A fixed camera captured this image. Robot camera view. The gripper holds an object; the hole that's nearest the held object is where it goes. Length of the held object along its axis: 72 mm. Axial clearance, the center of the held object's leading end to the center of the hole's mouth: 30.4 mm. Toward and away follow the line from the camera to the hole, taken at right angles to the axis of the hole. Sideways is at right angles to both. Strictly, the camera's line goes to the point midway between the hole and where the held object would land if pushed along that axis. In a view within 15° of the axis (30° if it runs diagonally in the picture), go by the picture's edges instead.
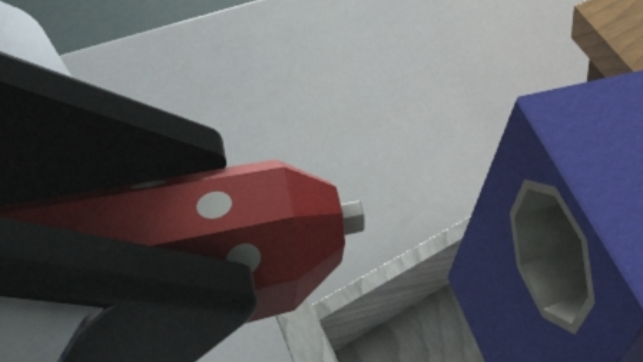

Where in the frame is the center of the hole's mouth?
[548, 254]

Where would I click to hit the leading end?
[361, 216]

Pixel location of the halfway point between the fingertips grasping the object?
[196, 251]

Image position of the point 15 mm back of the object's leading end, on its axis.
[264, 236]

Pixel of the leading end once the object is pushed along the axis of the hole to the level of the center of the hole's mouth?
[517, 171]

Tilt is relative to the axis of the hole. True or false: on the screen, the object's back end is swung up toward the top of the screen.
True

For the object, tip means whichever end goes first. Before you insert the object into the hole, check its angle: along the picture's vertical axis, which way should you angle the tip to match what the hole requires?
Up

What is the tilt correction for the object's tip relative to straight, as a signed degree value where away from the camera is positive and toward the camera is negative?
+4°

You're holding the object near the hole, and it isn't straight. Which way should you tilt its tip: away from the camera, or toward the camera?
away

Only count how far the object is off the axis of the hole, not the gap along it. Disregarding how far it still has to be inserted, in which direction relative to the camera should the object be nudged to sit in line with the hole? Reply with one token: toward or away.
toward

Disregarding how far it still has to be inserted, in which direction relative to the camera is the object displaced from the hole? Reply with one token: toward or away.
away

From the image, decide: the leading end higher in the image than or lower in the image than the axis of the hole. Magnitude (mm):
16 mm higher

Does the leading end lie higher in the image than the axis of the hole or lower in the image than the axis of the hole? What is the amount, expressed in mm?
16 mm higher
